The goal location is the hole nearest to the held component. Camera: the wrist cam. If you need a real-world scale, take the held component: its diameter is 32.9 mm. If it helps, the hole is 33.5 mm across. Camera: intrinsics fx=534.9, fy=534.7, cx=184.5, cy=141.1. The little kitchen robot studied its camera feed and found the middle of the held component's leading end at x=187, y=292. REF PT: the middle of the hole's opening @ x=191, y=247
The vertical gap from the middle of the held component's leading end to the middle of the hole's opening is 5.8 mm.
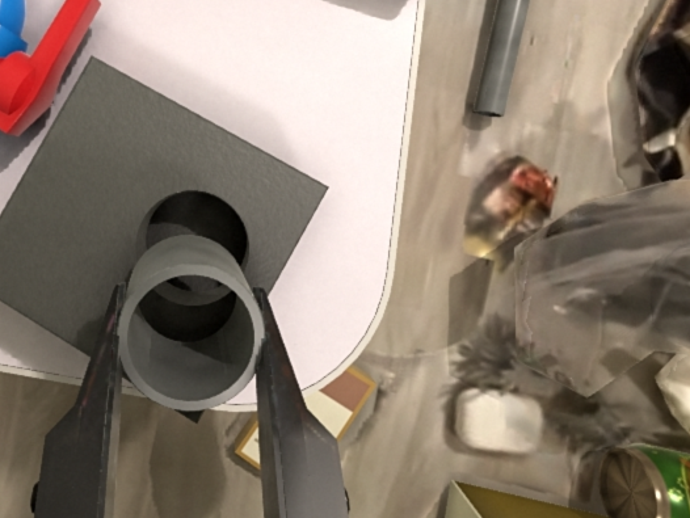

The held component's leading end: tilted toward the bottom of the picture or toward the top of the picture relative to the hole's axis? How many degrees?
5° up
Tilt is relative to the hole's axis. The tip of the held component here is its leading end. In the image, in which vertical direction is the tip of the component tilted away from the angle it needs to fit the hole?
Up
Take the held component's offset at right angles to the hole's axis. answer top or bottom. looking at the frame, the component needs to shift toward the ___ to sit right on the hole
top
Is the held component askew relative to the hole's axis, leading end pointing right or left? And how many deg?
6° left
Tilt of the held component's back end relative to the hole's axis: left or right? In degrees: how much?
6° right
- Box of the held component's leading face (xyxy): [128, 234, 245, 350]
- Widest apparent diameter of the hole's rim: 116 px
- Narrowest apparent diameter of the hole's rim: 113 px
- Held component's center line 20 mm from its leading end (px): x=189, y=317
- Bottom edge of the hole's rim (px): x=192, y=305
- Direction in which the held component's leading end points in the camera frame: [-0.02, -0.02, 1.00]
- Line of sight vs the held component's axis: 17°
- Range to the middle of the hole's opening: 16.1 cm
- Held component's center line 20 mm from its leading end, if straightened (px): x=180, y=309
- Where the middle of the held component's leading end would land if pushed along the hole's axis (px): x=188, y=288
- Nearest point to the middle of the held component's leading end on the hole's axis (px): x=190, y=250
